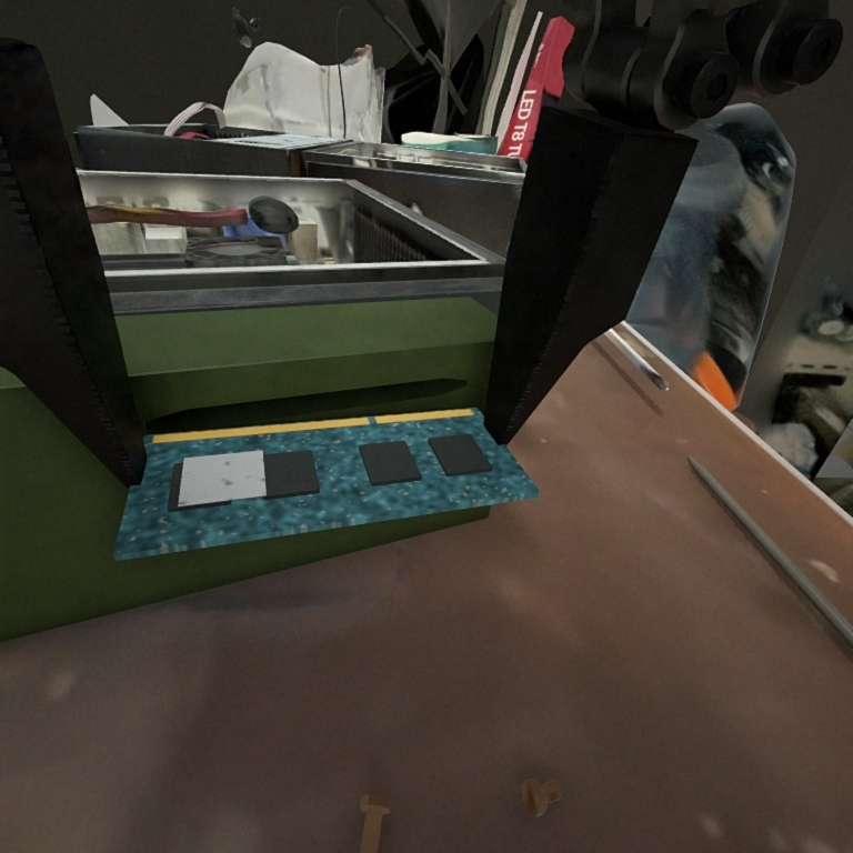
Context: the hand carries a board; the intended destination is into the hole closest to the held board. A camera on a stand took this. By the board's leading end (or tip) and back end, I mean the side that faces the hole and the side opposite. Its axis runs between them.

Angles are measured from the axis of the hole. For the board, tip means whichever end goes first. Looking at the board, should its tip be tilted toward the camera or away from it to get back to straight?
toward

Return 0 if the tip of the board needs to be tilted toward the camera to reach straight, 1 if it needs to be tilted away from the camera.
0

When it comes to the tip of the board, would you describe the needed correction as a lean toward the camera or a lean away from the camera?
Toward

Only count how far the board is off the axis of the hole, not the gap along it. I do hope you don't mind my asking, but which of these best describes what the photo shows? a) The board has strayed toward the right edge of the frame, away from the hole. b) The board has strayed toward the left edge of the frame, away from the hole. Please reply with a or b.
b

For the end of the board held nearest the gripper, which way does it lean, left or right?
left

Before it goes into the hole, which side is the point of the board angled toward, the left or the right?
It's angled toward the right.

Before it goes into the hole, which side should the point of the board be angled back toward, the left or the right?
It should be angled back toward the left.

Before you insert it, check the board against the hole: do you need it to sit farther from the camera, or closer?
Closer

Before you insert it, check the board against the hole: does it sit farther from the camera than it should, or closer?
Farther

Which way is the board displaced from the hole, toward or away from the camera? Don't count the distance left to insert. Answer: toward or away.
away
